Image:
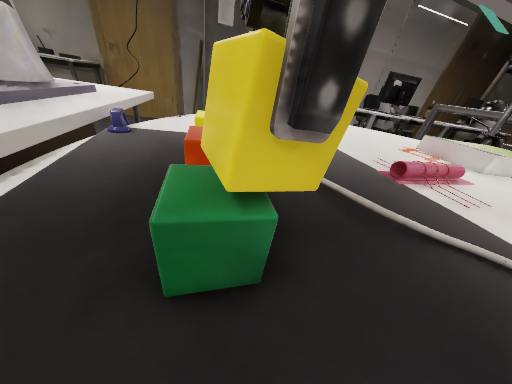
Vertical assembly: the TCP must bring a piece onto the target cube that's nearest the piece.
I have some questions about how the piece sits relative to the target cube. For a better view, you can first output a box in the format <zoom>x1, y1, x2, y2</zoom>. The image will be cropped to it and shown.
<zoom>100, 30, 410, 340</zoom>
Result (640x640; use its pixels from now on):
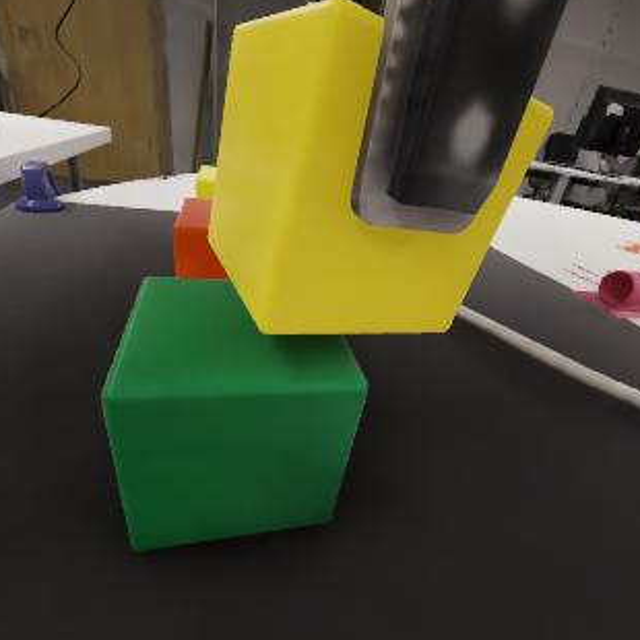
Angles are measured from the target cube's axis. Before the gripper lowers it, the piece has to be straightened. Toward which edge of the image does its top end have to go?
Left
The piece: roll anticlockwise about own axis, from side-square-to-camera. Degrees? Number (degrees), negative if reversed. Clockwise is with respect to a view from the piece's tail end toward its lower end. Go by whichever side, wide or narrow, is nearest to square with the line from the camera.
32.0
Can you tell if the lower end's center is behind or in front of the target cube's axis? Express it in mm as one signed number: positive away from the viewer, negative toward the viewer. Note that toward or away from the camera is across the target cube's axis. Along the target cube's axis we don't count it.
12.3
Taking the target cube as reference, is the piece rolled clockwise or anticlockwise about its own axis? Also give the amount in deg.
12.1 degrees anticlockwise
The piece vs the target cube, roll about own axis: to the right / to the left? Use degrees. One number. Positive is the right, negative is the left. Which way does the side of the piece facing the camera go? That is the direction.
12.1
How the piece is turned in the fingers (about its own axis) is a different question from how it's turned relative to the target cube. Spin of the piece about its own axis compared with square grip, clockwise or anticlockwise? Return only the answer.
anticlockwise
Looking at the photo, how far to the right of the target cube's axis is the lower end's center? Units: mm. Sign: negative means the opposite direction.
18.7
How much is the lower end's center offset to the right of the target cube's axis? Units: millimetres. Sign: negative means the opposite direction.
18.7
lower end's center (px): [320, 286]
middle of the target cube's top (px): [241, 321]
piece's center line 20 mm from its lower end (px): [342, 210]
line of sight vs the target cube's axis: 59.6 degrees
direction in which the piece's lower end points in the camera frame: [-0.26, 0.85, 0.47]
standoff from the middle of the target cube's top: 6.1 mm
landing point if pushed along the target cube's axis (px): [317, 306]
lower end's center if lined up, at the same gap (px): [242, 298]
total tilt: 6.6 degrees
